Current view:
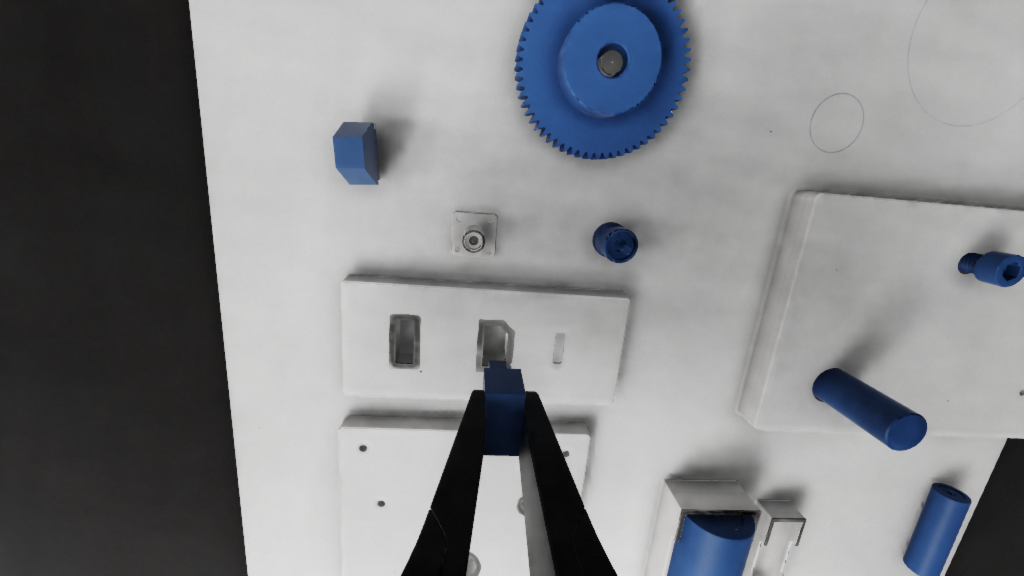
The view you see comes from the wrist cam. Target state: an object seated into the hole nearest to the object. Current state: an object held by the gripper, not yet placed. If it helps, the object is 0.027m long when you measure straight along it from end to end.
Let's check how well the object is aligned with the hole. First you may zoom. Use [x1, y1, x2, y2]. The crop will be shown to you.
[400, 290, 580, 470]
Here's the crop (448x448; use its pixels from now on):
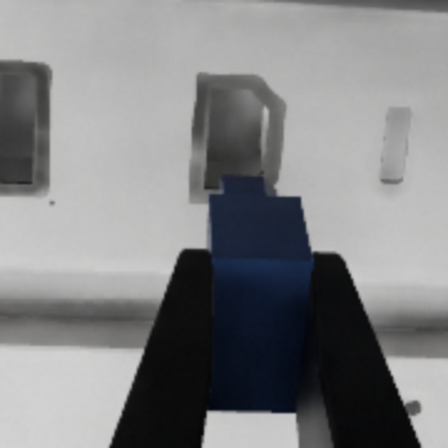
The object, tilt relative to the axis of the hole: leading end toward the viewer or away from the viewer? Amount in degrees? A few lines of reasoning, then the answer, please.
Leading end at x=245, y=228
20 mm back along its center line: x=253, y=306
If it were straight, that would be at x=252, y=306
The difference has a component of 0.4 px away from the viewer
At about 7.0 px/mm, that's 0.4 / 7.0 = 0.1 mm
Its back end leans asin(0.1 / 20) = 0° that way
So: 0 degrees
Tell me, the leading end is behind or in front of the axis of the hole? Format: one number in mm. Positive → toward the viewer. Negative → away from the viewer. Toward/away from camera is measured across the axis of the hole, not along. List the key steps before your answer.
Leading end at x=245, y=228, hole at x=237, y=141
Gap along the axis ≈ 27.4 mm
Pushed straight in, it lands at x=238, y=149
Its miss has a component of 9.0 px away from the viewer
Scale that way ≈ 5.49 px/mm
Offset = 9.0 / 5.49 = 1.6 mm
So: -1.6
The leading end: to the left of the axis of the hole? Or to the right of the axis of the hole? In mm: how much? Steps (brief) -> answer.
Leading end at x=245, y=228, hole at x=237, y=141
Gap along the axis ≈ 27.4 mm
Pushed straight in, it lands at x=238, y=149
Its miss has a component of 0.8 px to the right
Scale that way ≈ 5.97 px/mm
Offset = 0.8 / 5.97 = 0.1 mm
So: Right, 0.1 mm
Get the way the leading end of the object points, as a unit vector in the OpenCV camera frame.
[-0.08, -0.28, 0.96]
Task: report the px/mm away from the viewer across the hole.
5.5
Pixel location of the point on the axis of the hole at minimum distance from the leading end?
x=243, y=218
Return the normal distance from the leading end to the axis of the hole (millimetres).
1.6 mm
